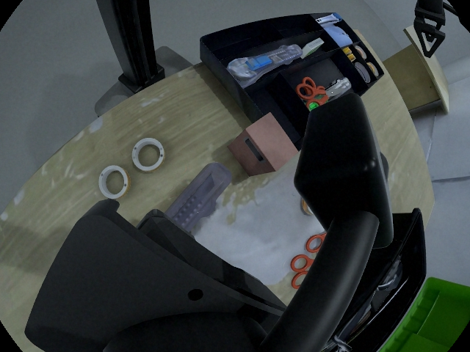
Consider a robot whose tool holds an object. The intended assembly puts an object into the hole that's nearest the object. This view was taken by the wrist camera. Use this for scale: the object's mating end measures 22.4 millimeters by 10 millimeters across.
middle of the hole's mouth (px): (254, 150)
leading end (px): (224, 167)
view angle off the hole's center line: 66°
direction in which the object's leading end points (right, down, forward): [0.62, -0.74, 0.25]
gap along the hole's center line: 32 mm
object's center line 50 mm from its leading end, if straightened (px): (173, 206)
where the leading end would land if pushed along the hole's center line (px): (254, 144)
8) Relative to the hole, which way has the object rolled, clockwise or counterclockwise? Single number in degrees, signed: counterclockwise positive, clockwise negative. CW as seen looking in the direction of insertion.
-15
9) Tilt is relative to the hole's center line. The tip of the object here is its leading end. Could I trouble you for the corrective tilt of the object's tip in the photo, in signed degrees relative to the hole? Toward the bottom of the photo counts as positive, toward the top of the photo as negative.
+11°
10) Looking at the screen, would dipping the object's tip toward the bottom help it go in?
Yes
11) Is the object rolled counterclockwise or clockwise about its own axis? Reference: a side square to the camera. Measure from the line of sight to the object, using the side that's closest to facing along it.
clockwise
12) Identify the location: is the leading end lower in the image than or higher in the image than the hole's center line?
higher
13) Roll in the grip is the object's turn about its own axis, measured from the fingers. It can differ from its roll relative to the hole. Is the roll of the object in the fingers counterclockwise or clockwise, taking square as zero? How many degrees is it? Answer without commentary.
clockwise, 1°
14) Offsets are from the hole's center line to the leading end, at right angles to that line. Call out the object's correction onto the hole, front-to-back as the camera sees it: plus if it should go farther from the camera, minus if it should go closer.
+7 mm
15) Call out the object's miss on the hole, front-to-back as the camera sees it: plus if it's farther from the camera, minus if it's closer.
-7 mm
